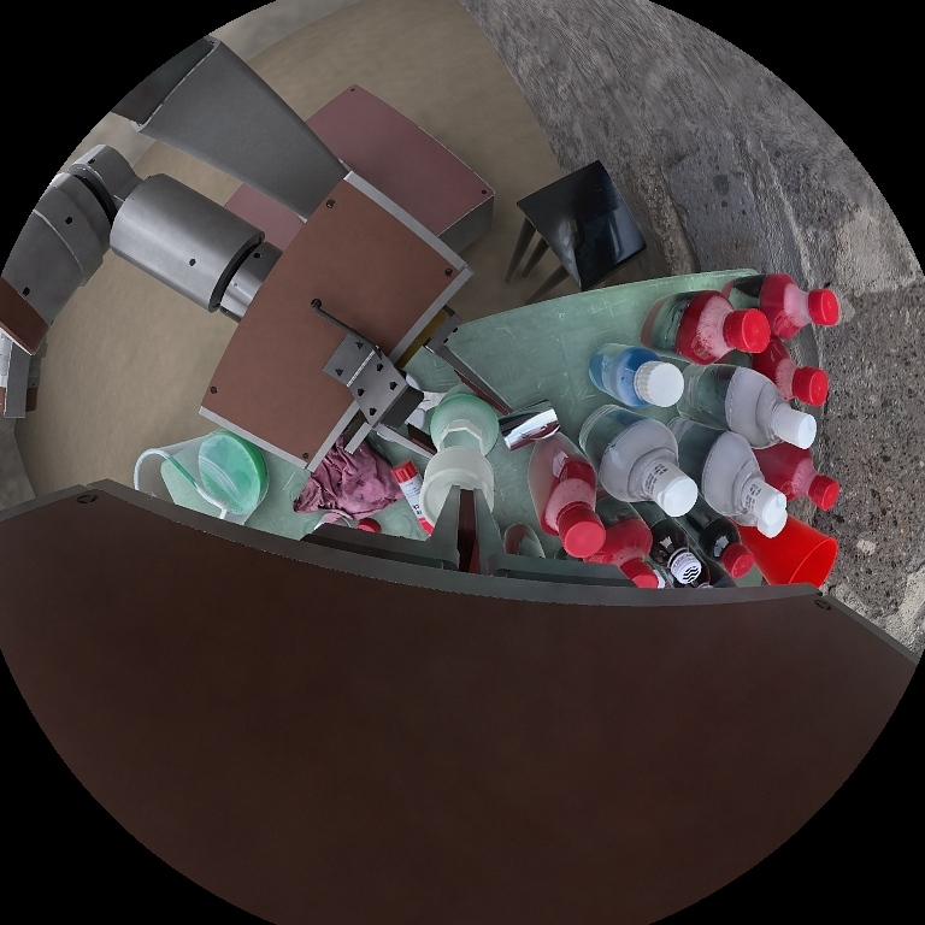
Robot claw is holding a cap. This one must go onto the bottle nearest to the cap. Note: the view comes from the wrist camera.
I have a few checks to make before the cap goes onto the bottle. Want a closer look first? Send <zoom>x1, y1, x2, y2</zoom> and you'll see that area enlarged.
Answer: <zoom>390, 380, 540, 530</zoom>
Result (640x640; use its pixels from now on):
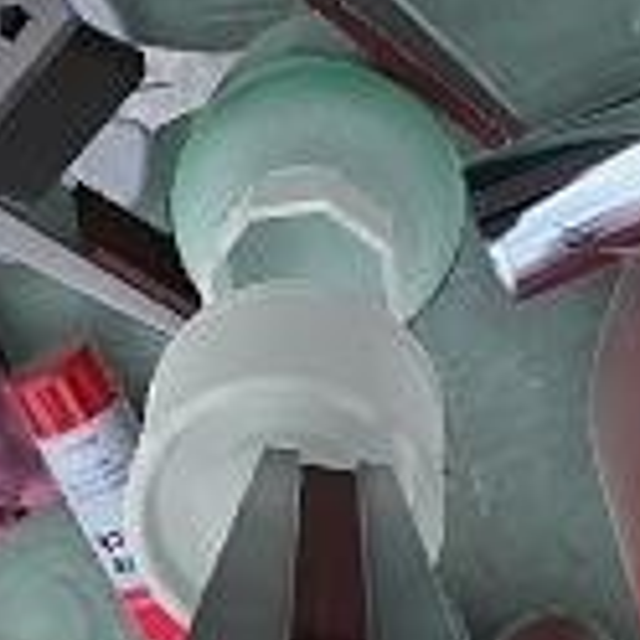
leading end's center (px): [296, 414]
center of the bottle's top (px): [299, 297]
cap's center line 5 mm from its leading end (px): [293, 433]
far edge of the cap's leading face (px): [272, 542]
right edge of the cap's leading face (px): [439, 439]
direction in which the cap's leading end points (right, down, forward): [0.04, -0.35, 0.94]
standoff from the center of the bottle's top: 28.3 mm
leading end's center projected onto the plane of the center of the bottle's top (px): [310, 329]
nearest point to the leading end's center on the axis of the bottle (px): [283, 377]

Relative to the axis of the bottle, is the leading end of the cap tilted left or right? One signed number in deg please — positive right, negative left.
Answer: -1

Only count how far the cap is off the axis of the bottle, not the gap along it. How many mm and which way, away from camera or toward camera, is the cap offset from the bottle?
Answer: 3.9 mm away from the camera.

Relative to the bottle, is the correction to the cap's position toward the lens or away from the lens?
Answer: Toward the lens
